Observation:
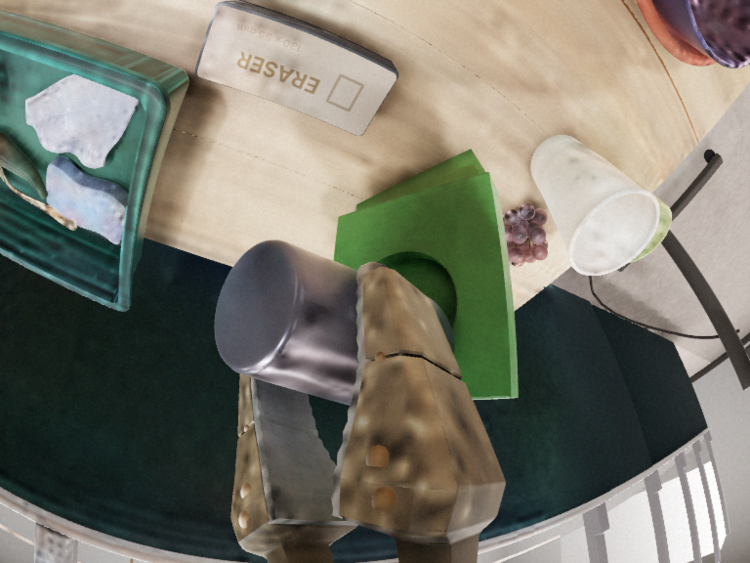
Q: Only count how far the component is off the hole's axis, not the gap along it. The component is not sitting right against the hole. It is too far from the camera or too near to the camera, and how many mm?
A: Too near to the camera, by 10 mm.
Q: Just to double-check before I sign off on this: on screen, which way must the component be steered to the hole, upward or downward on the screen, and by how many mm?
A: Upward, 24 mm
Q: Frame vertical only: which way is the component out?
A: Toward the bottom
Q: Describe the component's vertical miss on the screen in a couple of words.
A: Too far down
